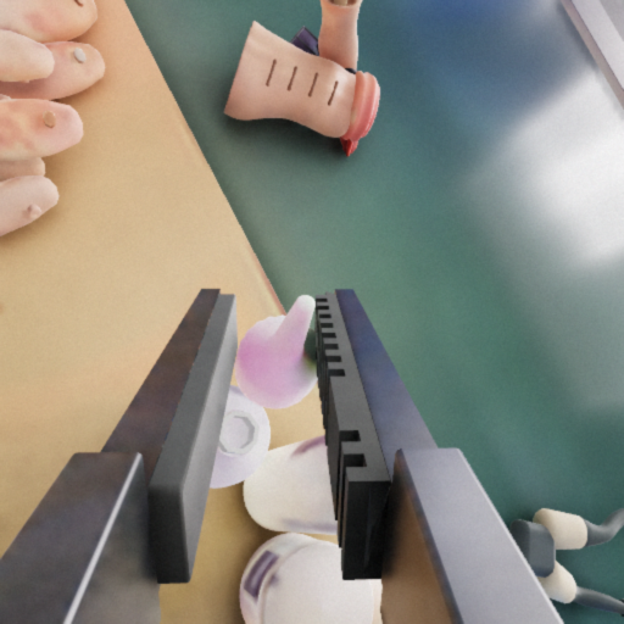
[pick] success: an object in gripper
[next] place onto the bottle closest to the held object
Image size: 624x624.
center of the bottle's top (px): [239, 432]
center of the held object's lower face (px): [274, 369]
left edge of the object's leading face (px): [233, 369]
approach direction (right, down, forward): [-0.38, 0.26, 0.89]
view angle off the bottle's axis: 15°
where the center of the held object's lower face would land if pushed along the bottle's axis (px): [219, 398]
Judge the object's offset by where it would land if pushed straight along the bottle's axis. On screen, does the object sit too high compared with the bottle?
Yes
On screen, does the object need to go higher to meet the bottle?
No
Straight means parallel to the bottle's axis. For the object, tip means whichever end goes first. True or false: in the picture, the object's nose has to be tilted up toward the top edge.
True
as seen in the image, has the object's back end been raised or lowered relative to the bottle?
it's been raised.
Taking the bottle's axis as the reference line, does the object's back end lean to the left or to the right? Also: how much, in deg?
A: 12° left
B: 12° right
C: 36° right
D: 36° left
A
